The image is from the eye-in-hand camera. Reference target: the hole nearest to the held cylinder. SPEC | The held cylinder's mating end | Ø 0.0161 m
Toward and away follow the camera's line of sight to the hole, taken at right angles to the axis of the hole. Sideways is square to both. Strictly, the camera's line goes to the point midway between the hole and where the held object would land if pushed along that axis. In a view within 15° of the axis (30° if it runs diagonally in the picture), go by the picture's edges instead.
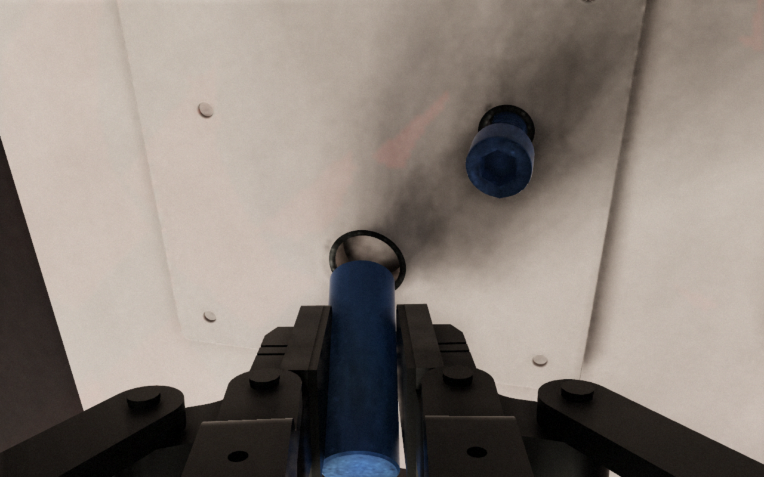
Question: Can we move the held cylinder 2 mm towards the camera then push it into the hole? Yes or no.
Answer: No. Tilt the held cylinder's tail end 17 degrees left and 11 degrees towards the camera, pivoting on its leading end. Then make that move, and push it straight in.
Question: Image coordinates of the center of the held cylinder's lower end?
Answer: (362, 280)
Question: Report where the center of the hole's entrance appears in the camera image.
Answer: (367, 264)
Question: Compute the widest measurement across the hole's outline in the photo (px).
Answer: 67 px
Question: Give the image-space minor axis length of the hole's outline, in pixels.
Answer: 54 px
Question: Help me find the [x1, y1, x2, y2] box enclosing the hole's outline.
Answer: [334, 235, 399, 292]
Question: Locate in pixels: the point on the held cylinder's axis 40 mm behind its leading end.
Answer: (360, 428)
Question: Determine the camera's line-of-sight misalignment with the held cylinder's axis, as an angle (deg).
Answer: 50 degrees
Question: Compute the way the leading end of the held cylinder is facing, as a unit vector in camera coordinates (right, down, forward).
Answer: [-0.01, -0.72, 0.69]
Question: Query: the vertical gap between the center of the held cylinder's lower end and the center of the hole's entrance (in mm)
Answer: 5 mm
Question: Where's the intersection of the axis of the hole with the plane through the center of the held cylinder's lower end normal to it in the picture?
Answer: (362, 274)
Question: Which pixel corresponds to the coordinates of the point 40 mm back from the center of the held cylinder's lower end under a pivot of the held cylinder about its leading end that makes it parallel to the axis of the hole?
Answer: (313, 390)
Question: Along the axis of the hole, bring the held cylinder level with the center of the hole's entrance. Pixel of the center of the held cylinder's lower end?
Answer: (366, 270)
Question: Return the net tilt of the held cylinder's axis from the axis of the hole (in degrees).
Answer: 20 degrees
